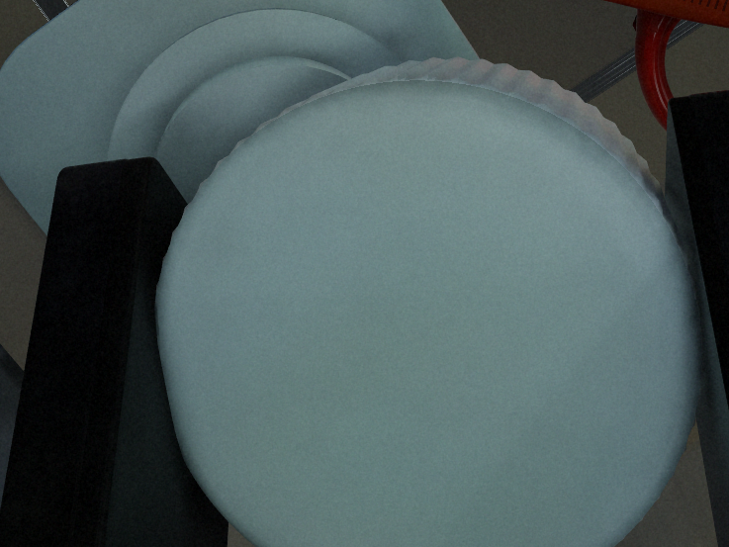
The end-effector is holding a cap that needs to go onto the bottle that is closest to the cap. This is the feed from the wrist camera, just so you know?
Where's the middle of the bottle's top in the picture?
[287, 197]
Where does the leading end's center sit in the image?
[453, 285]
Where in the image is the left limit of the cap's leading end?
[230, 283]
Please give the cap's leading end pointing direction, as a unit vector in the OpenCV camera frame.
[0.07, -0.17, 0.98]
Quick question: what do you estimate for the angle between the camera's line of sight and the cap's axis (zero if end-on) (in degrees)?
16°
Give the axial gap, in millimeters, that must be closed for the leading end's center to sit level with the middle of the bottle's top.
Unclear when looking along the axis: probably 13 to 25 mm. A side view would help.
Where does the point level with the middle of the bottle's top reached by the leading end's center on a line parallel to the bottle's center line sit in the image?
[413, 226]
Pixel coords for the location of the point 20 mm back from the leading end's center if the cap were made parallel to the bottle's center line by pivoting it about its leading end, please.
[508, 364]
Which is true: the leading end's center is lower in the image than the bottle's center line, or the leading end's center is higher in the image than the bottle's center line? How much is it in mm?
Lower, 3.9 mm
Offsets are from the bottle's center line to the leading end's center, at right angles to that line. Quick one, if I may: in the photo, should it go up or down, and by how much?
Up, 3.9 mm
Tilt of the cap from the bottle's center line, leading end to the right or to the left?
Right
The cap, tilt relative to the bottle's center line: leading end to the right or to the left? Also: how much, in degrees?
Right, 18°
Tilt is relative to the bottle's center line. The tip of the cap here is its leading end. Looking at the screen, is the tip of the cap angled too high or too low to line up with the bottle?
Too low
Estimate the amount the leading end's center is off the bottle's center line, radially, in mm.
13.9 mm
